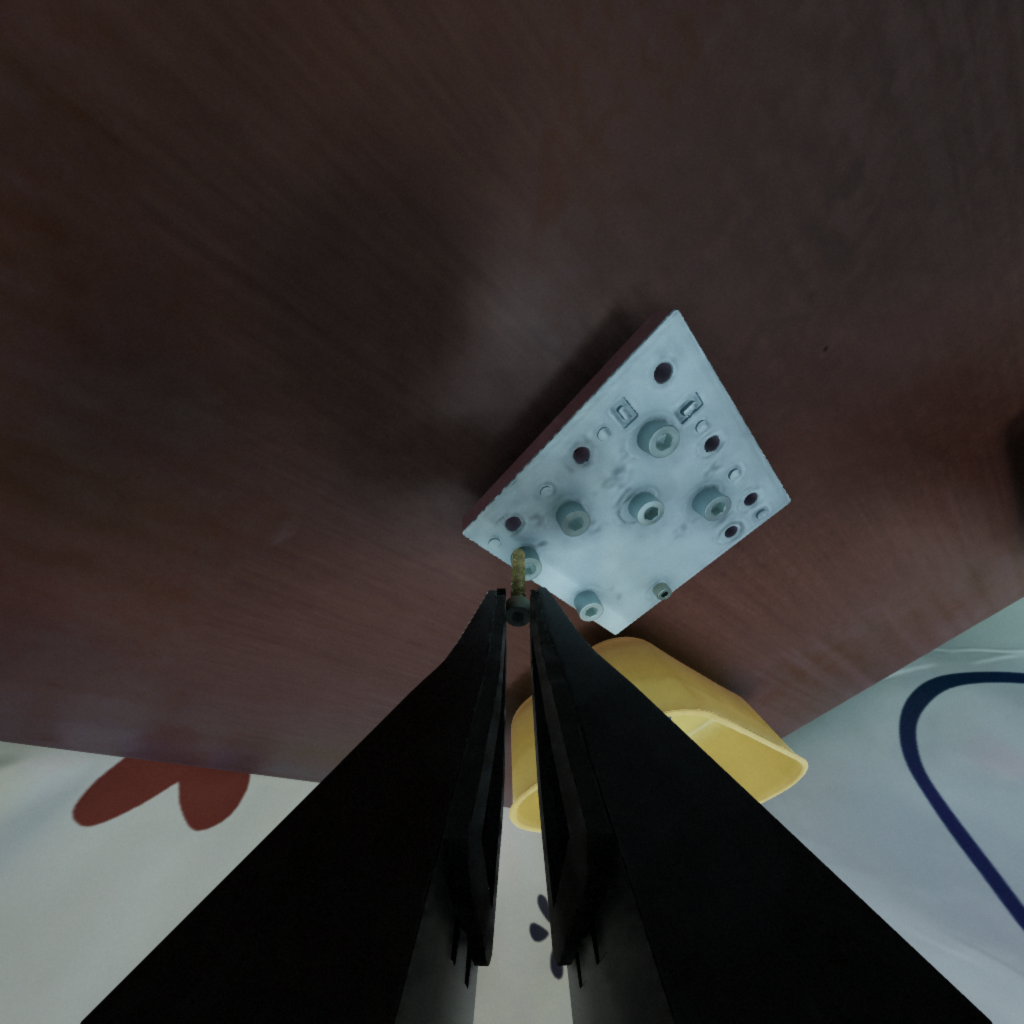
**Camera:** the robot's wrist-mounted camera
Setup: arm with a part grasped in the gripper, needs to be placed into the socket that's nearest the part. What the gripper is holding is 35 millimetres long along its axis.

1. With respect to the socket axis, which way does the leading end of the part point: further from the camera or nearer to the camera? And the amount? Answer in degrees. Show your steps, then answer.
Leading end at [518, 552]
30 mm back along its center line: [518, 605]
If it were straight, that would be at [534, 607]
The difference has a component of 6.3 px nearer to the camera
At about 2.24 px/mm, that's 6.3 / 2.24 = 2.8 mm
Its rear end leans asin(2.8 / 30) = 5° that way, so its leading end points further from the camera
=> Further, 5°

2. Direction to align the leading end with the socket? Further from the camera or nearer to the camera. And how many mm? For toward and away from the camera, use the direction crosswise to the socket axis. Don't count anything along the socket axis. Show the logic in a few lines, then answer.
Leading end at [518, 552], socket at [513, 523]
Gap along the axis ≈ 10.4 mm
Pushed straight in, it lands at [514, 537]
Its miss has a component of 13.6 px further from the camera
Scale that way ≈ 1.96 px/mm
Offset = 13.6 / 1.96 = 6.9 mm
=> Nearer, 6.9 mm

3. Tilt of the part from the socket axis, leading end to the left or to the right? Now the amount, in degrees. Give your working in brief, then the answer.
Leading end at [518, 552]
30 mm back along its center line: [518, 605]
If it were straight, that would be at [534, 607]
The difference has a component of 15.0 px to the left
At about 3.16 px/mm, that's 15.0 / 3.16 = 4.7 mm
Its rear end leans asin(4.7 / 30) = 9° that way, so its leading end points to the right
=> Right, 9°
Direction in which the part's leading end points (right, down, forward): [0.02, -0.44, 0.90]
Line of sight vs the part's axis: 33°
